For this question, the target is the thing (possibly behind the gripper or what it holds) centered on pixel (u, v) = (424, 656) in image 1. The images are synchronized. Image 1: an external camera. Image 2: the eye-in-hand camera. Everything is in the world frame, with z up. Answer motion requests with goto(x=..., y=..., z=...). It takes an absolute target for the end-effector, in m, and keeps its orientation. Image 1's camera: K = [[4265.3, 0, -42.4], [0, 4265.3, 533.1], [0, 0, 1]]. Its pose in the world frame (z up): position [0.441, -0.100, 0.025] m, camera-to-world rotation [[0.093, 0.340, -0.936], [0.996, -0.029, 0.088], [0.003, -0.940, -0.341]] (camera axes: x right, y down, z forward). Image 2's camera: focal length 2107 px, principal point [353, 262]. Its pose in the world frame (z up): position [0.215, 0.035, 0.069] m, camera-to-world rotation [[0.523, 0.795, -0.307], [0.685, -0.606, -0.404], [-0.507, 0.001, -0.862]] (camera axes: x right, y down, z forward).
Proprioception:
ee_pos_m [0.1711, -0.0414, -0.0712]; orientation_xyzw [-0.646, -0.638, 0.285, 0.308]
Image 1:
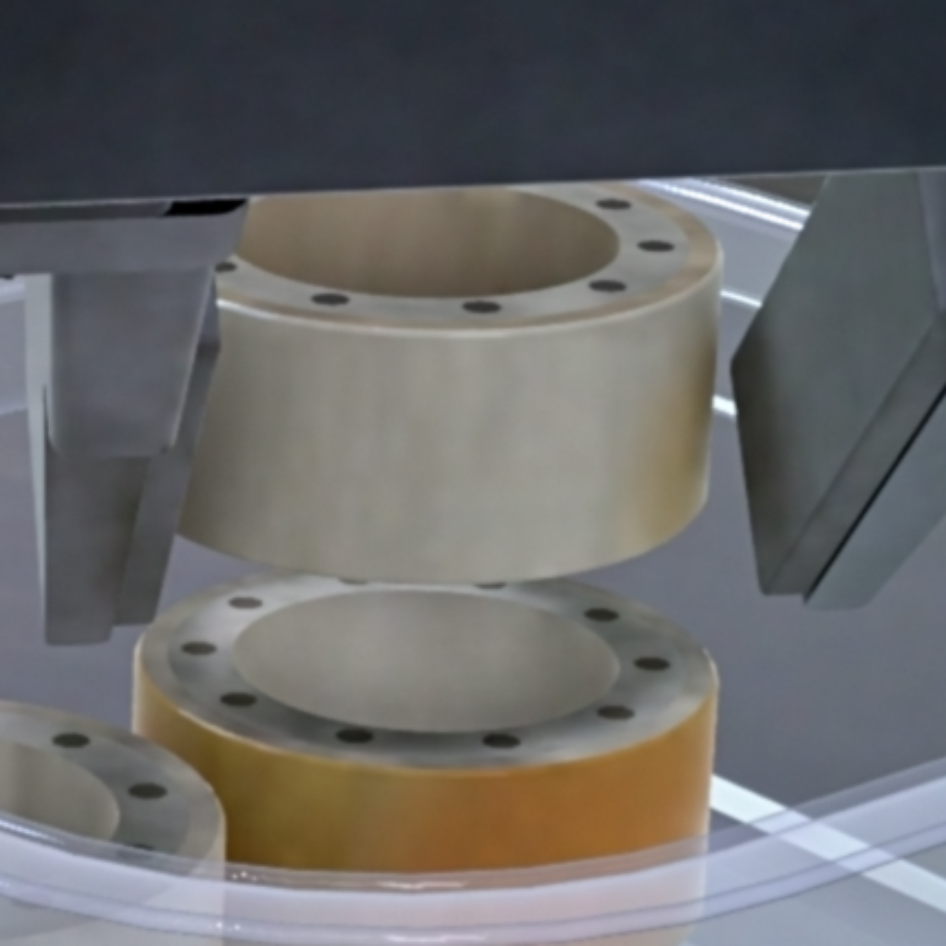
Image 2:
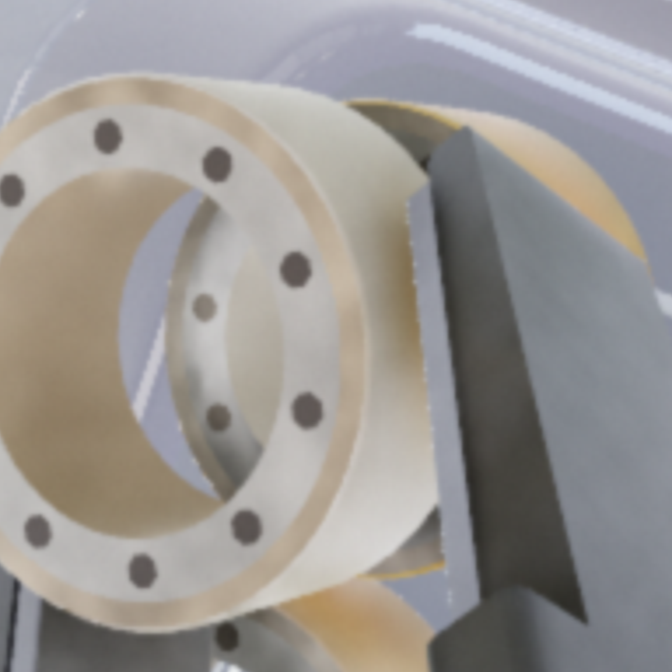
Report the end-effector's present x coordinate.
0.1711
